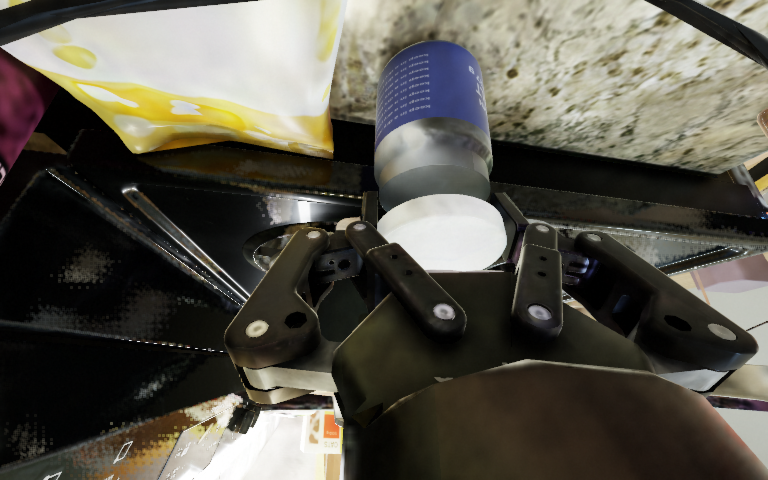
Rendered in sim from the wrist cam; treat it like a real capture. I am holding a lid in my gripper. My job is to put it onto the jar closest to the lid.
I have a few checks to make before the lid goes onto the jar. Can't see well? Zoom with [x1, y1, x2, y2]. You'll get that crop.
[330, 120, 560, 350]
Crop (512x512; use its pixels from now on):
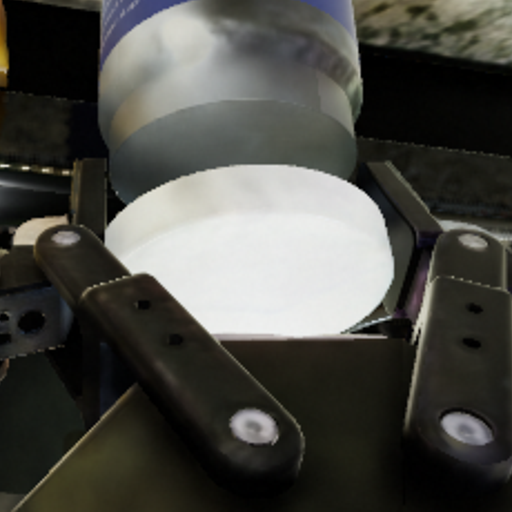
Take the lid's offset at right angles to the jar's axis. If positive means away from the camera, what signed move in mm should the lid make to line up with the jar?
-4.5 mm
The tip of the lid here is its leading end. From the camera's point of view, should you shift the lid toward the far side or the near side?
The near side
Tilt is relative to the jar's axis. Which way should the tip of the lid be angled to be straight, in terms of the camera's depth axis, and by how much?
Toward the camera, 9°
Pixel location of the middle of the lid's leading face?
x=237, y=258
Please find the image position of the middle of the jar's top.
x=230, y=176
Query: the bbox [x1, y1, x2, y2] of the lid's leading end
[97, 163, 384, 324]
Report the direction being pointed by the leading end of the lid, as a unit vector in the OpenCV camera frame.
[-0.01, -0.84, 0.54]
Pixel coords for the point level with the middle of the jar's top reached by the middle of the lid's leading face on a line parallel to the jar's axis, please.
x=232, y=185
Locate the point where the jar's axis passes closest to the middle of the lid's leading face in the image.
x=234, y=250
